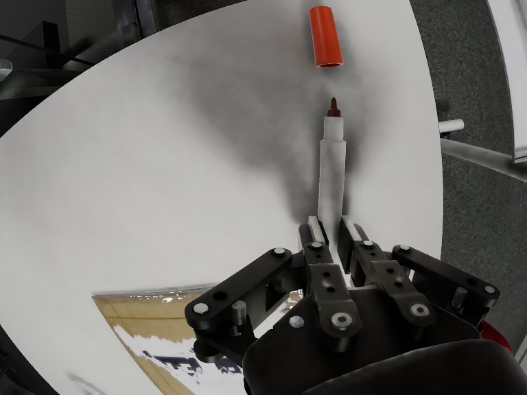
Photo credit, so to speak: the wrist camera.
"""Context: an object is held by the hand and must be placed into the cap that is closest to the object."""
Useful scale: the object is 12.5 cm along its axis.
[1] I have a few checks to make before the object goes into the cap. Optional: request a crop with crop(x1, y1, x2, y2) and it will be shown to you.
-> crop(270, 30, 390, 150)
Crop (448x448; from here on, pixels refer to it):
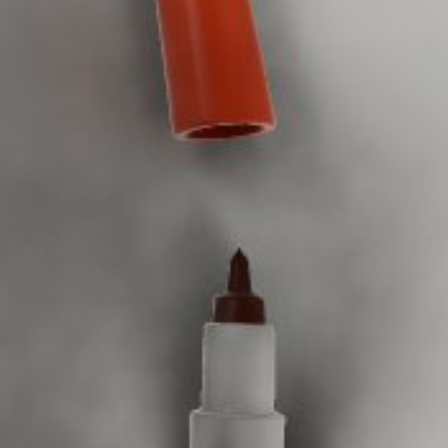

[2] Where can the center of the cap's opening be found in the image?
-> (224, 131)

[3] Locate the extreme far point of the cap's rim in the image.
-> (225, 137)

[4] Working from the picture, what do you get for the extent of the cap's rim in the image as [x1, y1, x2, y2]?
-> [186, 124, 262, 138]

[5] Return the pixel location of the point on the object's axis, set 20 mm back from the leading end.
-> (238, 374)

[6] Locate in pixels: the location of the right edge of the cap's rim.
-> (262, 128)

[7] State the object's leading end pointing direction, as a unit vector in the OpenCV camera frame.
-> [-0.02, -0.95, -0.30]

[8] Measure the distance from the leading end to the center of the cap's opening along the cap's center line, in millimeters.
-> 19 mm

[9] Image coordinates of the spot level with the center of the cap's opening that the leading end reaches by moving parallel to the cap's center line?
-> (223, 130)

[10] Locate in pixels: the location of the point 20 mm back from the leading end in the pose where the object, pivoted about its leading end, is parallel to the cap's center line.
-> (253, 373)

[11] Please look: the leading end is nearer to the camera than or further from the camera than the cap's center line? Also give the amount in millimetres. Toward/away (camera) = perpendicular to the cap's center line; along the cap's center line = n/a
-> Hard to tell from this view: probably between 6 mm nearer and 5 mm further. A closer look or another angle would help.

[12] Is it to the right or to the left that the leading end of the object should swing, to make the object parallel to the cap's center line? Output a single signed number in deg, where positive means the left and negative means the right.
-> 7

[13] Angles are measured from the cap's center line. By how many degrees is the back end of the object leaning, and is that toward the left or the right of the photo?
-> 7°, toward the left.

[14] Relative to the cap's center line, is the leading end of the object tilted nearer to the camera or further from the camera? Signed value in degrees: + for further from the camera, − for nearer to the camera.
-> 2

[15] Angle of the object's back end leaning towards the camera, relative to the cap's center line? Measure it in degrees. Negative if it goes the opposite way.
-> 2
